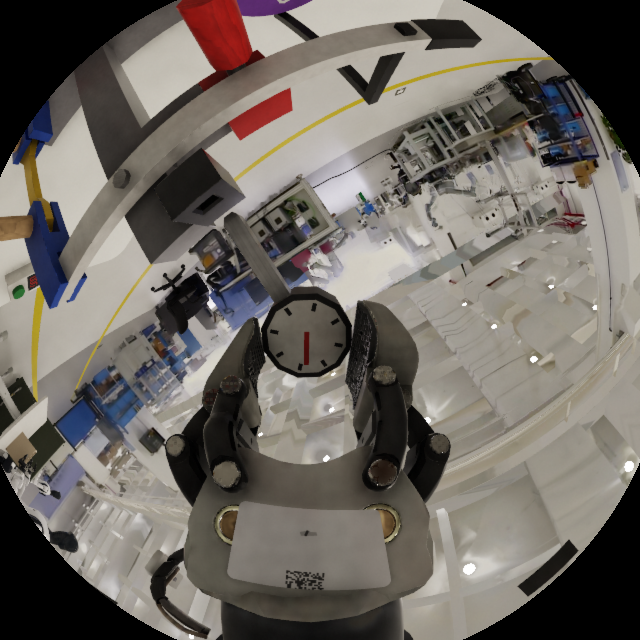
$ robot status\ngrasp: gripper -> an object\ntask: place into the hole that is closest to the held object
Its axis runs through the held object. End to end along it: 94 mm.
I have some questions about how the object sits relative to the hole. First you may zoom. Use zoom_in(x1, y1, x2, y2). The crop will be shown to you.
zoom_in(180, 180, 280, 280)
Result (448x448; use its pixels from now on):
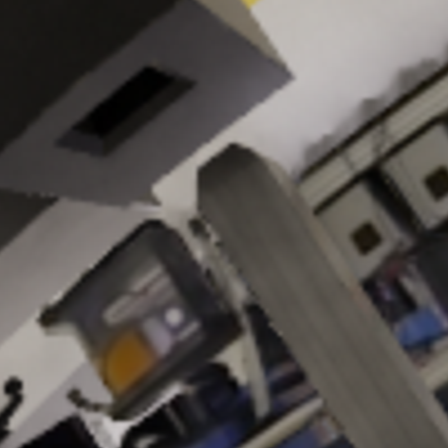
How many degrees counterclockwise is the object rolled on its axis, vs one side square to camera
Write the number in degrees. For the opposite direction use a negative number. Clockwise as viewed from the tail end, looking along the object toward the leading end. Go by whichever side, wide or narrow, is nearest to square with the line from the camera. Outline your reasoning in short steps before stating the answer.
Across its leading end, its midline runs from x=198, y=174 to x=244, y=139
Square to the camera, that would run from x=197, y=173 to x=246, y=140
So it's rolled about 12° counterclockwise
Answer: 12
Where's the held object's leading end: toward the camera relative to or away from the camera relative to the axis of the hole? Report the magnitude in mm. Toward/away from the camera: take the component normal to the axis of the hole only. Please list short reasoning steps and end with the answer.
Leading end at x=221, y=156, hole at x=127, y=111
Gap along the axis ≈ 7.9 mm
Pushed straight in, it lands at x=186, y=103
Its miss has a component of 26.6 px away from the camera
Scale that way ≈ 3.1 px/mm
Offset = 26.6 / 3.1 = 8.6 mm
Answer: Away, 8.6 mm
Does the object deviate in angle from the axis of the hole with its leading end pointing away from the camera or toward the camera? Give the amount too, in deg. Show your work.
If it were straight, the object would be seen about 73° from end-on
It's seen about 74° from end-on
Its tail end leans 74 - 73 = 1° away from the camera, so its leading end points toward the camera
Answer: Toward, 1 degree
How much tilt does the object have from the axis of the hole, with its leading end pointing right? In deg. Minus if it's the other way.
1
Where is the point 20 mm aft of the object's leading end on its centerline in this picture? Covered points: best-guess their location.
x=314, y=300
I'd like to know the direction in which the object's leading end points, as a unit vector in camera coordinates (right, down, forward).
[-0.53, -0.80, -0.28]
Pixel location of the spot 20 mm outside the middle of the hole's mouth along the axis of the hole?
x=223, y=259
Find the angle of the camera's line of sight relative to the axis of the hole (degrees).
68 degrees
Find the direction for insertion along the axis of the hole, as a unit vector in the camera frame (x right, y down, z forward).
[-0.54, -0.80, -0.27]
